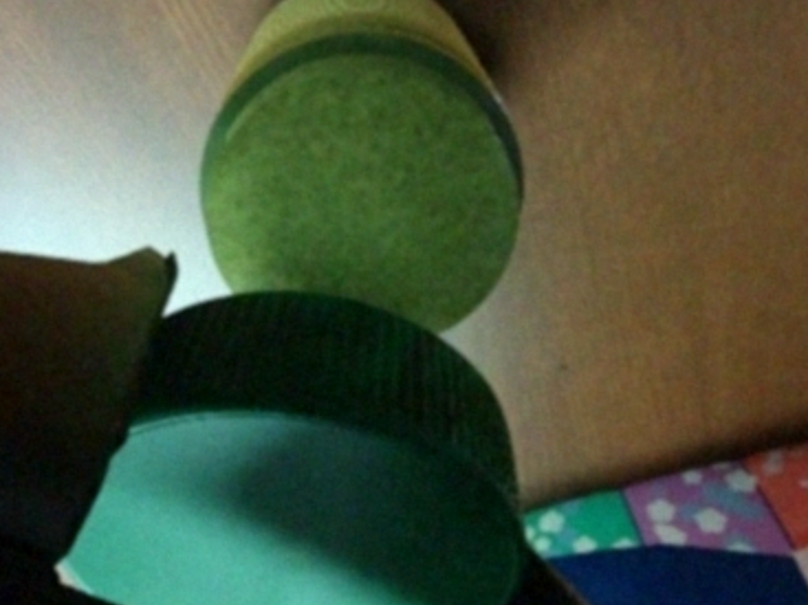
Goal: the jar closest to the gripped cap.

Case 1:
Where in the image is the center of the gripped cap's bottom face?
(303, 458)
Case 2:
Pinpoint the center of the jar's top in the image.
(363, 238)
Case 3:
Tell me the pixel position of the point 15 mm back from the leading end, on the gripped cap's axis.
(290, 539)
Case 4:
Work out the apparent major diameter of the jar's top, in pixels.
316
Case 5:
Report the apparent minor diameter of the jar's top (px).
282
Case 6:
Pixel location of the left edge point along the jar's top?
(204, 230)
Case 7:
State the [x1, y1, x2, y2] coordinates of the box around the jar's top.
[204, 71, 520, 354]
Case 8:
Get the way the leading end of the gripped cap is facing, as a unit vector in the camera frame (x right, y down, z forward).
[0.05, -0.64, 0.77]
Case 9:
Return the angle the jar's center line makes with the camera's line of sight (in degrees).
30
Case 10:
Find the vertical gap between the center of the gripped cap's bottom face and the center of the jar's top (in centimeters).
3.7
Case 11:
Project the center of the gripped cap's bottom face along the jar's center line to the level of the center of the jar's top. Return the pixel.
(315, 320)
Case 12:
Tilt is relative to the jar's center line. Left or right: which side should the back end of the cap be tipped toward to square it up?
Right
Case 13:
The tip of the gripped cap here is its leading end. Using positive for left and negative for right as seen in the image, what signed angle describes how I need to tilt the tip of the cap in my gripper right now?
3°
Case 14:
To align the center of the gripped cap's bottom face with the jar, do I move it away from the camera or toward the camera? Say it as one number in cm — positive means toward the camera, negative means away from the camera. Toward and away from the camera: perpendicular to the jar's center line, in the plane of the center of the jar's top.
2.0
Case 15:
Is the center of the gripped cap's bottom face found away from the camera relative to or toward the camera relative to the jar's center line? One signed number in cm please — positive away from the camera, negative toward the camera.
2.0
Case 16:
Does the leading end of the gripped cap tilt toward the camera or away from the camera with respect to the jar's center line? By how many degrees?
1 degree away
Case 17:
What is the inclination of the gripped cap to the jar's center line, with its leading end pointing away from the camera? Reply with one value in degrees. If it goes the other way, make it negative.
1
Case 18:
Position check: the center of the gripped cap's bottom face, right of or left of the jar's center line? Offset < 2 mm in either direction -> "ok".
Left
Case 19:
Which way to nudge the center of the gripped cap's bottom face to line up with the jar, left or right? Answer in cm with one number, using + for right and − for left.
0.9
